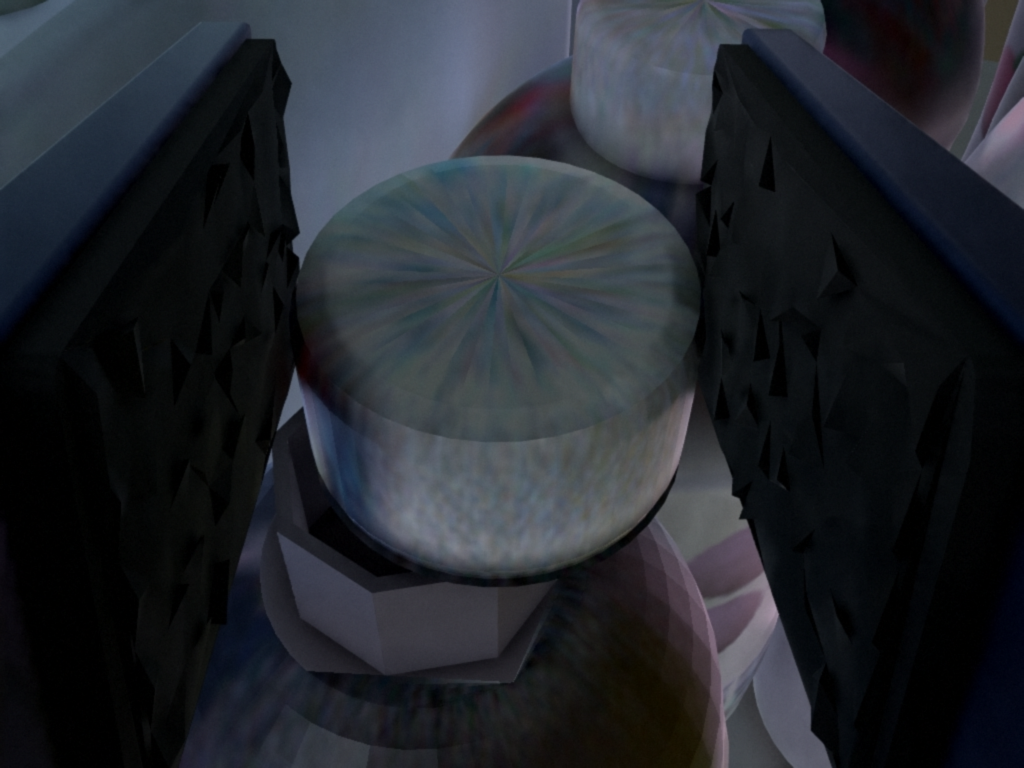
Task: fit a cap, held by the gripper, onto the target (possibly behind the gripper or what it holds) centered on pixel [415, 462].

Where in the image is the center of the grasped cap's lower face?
[497, 426]

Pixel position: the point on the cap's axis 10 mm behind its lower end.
[496, 349]

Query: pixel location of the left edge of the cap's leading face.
[312, 436]

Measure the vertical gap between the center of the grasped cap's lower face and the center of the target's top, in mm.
3

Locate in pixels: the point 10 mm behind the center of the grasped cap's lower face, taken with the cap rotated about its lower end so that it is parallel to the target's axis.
[497, 350]

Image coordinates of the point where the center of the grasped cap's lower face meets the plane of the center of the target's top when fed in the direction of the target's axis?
[497, 446]

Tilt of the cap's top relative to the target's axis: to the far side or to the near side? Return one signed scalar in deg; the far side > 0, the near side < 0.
0.2

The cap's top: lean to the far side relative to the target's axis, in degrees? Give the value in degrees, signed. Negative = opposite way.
0.2

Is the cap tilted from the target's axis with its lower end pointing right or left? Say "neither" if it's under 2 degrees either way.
neither

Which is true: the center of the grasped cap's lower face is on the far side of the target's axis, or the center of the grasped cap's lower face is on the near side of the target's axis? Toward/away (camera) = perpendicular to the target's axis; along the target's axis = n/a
Far side

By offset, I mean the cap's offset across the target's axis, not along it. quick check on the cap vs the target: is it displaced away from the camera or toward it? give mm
away from the camera, 1 mm
